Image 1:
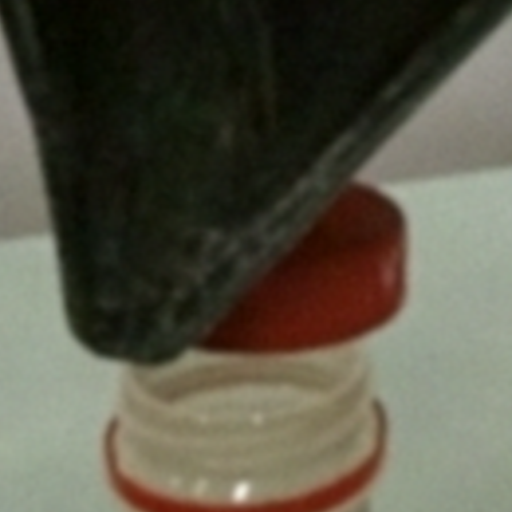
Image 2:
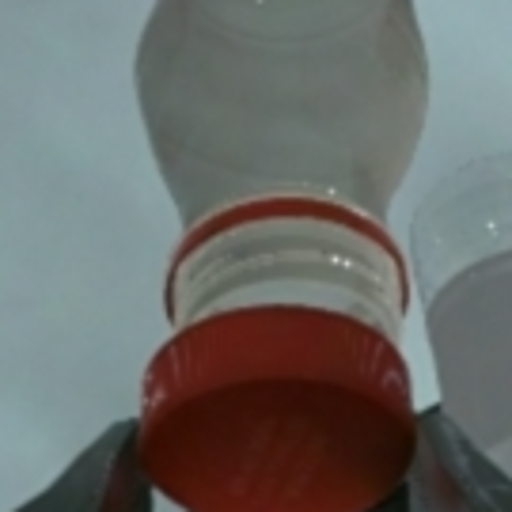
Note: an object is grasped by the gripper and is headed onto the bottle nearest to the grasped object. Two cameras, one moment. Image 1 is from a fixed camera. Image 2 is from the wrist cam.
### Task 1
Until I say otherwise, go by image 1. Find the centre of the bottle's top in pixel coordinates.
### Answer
(247, 356)
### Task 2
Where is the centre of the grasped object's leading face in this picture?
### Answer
(264, 289)
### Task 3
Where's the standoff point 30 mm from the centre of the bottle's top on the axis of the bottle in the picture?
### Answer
(241, 151)
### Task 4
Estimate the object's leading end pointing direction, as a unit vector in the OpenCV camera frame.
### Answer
[-0.05, 0.95, 0.32]
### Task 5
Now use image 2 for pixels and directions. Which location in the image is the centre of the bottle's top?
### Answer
(289, 355)
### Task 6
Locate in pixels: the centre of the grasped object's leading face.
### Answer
(276, 396)
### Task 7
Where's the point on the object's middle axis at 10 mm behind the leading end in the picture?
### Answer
(278, 452)
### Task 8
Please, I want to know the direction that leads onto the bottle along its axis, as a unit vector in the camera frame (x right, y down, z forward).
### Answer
[-0.03, -0.77, 0.64]
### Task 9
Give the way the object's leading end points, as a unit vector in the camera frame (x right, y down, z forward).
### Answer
[-0.03, -0.76, 0.65]
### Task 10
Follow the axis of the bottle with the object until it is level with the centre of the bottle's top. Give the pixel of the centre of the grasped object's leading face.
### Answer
(275, 347)
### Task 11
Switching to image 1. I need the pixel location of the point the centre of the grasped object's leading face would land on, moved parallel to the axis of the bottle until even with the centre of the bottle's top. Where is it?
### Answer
(266, 351)
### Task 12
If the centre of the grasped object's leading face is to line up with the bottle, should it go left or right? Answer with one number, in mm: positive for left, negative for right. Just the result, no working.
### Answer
2.7
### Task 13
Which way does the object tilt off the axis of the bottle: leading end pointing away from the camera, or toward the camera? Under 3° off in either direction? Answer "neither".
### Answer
neither
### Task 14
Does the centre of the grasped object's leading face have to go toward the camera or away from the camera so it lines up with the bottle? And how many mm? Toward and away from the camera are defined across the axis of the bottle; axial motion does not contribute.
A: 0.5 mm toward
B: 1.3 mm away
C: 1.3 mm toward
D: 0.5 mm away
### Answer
C
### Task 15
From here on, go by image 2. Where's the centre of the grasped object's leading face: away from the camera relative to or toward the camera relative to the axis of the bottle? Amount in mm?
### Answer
Toward, 2.2 mm
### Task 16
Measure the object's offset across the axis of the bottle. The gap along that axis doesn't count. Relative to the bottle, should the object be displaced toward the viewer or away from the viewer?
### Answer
Away from the viewer
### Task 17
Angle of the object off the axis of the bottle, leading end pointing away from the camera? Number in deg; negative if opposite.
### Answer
1
